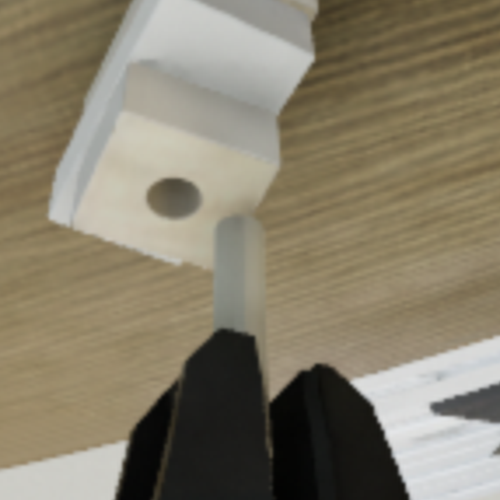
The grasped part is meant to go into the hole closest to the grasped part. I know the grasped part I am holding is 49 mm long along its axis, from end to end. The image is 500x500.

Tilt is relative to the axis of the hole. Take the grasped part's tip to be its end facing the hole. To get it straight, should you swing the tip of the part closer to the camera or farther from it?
farther

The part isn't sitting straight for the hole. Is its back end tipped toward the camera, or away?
Away

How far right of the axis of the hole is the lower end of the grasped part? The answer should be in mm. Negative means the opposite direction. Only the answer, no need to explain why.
11.5

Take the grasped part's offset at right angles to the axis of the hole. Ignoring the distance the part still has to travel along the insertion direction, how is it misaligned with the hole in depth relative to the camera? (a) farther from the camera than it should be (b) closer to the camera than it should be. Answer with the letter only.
a

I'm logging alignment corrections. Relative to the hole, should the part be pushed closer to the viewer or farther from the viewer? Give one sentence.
It should be pushed closer to the viewer.
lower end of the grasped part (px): (239, 230)
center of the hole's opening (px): (174, 199)
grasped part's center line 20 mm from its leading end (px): (239, 325)
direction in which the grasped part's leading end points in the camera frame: [-0.07, -0.72, 0.69]
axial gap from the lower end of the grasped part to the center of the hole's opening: 3.9 mm
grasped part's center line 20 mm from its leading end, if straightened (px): (242, 316)
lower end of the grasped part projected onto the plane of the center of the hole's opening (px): (238, 215)
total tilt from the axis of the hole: 7 degrees
